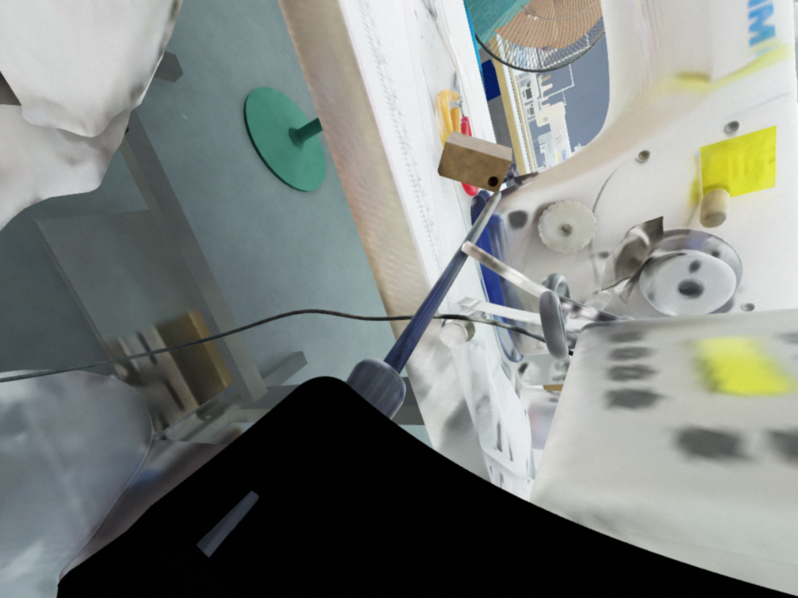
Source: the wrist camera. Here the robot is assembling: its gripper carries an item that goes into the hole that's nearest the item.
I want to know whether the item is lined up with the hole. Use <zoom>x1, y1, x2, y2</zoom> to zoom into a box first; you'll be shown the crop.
<zoom>460, 150, 560, 250</zoom>
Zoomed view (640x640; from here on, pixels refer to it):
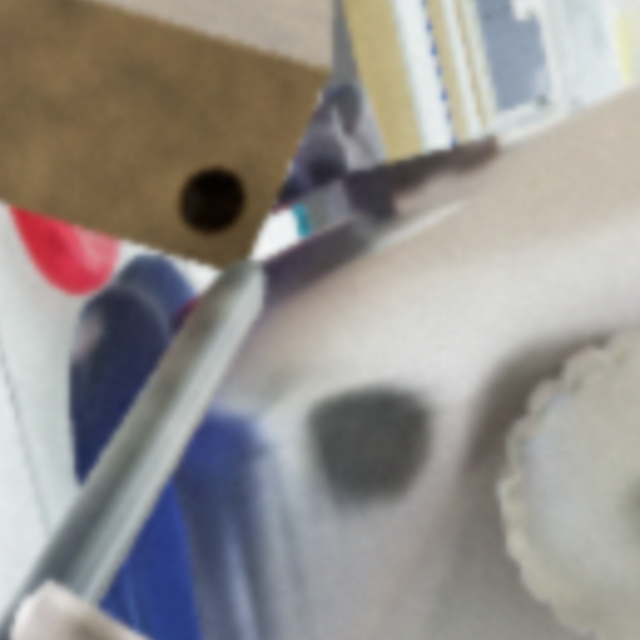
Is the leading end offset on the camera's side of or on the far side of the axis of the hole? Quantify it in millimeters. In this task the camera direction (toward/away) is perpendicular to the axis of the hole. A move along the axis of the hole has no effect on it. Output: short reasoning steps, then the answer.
Leading end at (252, 265), hole at (211, 201)
Gap along the axis ≈ 2.0 mm
Pushed straight in, it lands at (253, 259)
Its miss has a component of 56.9 px away from the camera
Scale that way ≈ 8.69 px/mm
Offset = 56.9 / 8.69 = 6.5 mm
=> far side, 6.5 mm
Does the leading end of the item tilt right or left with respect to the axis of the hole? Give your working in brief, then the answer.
Leading end at (252, 265)
50 mm back along its center line: (156, 412)
If it were straight, that would be at (235, 456)
The difference has a component of 82.7 px left
At about 10.53 px/mm, that's 82.7 / 10.53 = 7.9 mm
Its tail end leans asin(7.9 / 50) = 9° that way, so its leading end points right
=> right
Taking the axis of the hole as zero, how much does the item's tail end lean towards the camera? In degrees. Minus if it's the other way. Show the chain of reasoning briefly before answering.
Leading end at (252, 265)
50 mm back along its center line: (156, 412)
If it were straight, that would be at (235, 456)
The difference has a component of 36.7 px towards the camera
At about 9.65 px/mm, that's 36.7 / 9.65 = 3.8 mm
Its tail end leans asin(3.8 / 50) = 4° that way, so its leading end points away from the camera
=> 4
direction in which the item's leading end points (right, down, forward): [0.42, -0.54, 0.73]
